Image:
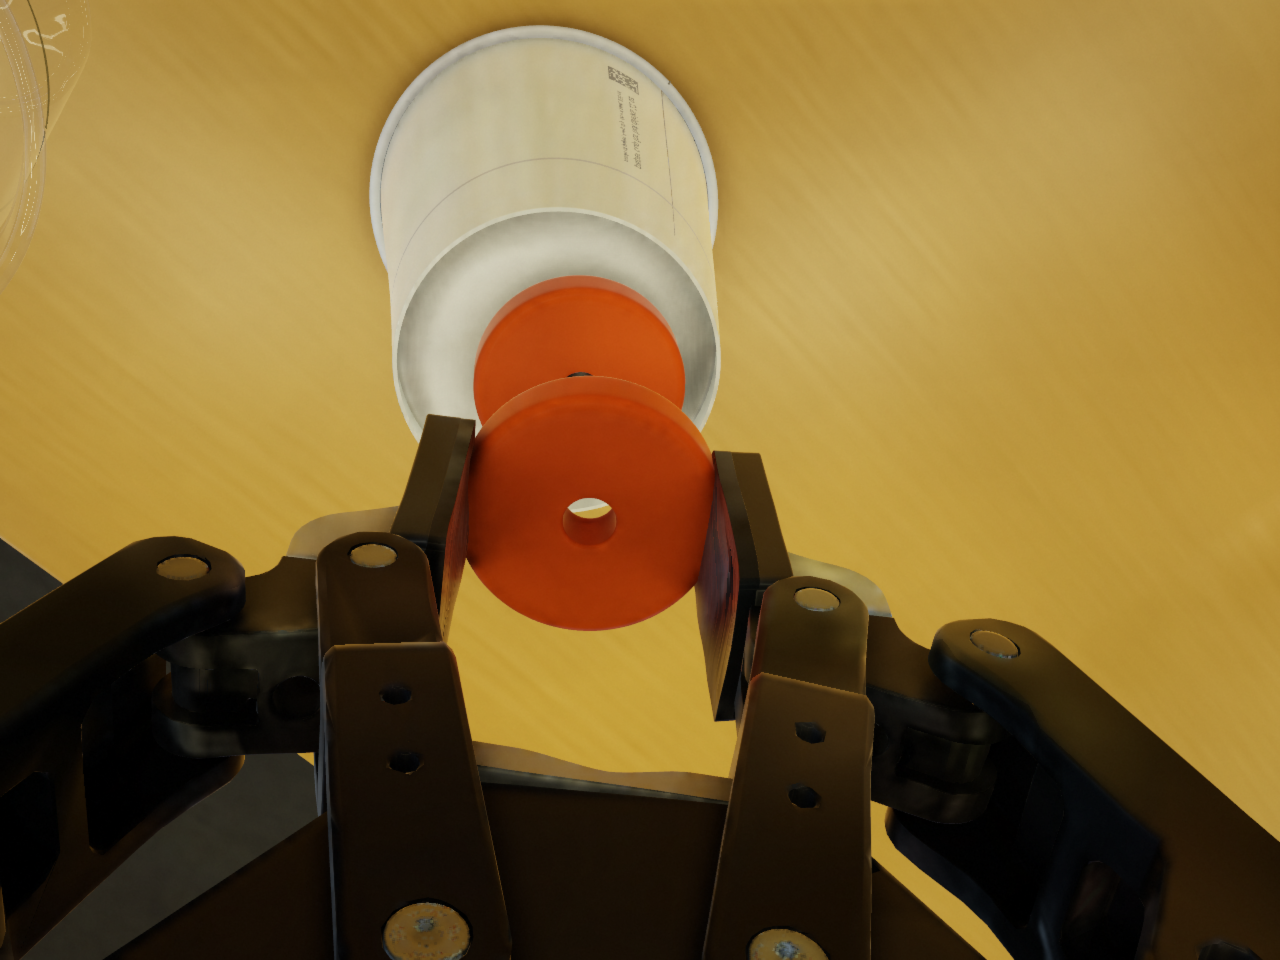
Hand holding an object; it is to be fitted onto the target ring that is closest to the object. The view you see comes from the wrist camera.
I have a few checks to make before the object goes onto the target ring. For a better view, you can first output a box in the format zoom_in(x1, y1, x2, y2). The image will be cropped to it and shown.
zoom_in(260, 100, 870, 710)
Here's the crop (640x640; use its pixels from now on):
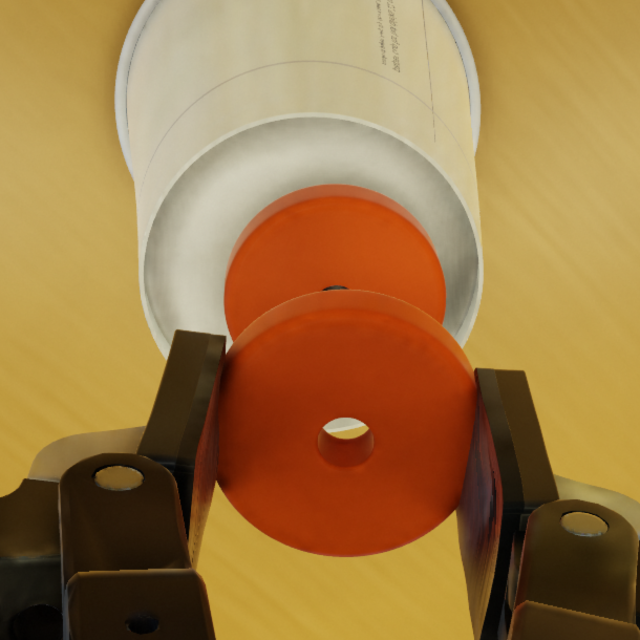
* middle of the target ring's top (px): [336, 307]
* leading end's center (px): [346, 410]
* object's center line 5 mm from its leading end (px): [346, 426]
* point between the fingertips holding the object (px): [345, 415]
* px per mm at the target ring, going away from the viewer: 5.5
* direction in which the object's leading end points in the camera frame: [-0.03, -0.45, 0.89]
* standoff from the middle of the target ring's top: 40.7 mm
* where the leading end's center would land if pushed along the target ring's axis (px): [333, 296]
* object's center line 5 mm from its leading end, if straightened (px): [348, 427]

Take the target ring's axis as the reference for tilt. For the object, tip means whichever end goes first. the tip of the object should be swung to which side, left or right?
left

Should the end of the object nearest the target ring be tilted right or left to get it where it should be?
left

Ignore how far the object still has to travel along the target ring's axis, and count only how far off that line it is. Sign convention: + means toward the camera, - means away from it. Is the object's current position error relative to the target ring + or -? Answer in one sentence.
The error is +.

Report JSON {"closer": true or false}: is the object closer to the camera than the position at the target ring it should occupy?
{"closer": true}

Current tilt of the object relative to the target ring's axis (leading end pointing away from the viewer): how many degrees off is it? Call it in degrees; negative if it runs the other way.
1

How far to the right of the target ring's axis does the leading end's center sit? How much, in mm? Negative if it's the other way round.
-0.2
